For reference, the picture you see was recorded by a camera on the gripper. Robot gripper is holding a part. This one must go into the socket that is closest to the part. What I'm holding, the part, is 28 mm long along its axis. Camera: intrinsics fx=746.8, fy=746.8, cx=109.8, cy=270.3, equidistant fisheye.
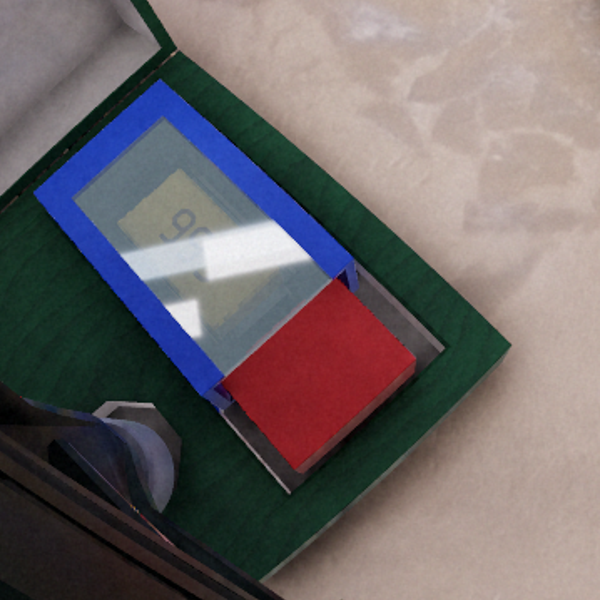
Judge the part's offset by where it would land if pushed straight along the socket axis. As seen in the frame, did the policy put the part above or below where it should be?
Below
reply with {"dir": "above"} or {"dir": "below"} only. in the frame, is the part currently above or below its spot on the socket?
{"dir": "below"}
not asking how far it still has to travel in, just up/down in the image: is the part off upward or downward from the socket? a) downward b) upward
a
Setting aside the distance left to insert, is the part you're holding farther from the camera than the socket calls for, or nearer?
Nearer
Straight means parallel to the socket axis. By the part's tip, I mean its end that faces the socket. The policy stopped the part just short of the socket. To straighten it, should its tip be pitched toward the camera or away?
Its tip should be pitched away from the camera.
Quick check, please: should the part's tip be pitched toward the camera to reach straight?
No
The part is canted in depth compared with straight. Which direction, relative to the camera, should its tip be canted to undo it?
Away from the camera
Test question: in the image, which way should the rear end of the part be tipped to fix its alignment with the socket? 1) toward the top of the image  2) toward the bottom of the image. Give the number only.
1
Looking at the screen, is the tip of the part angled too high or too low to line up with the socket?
Too high
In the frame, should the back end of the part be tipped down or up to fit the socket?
up
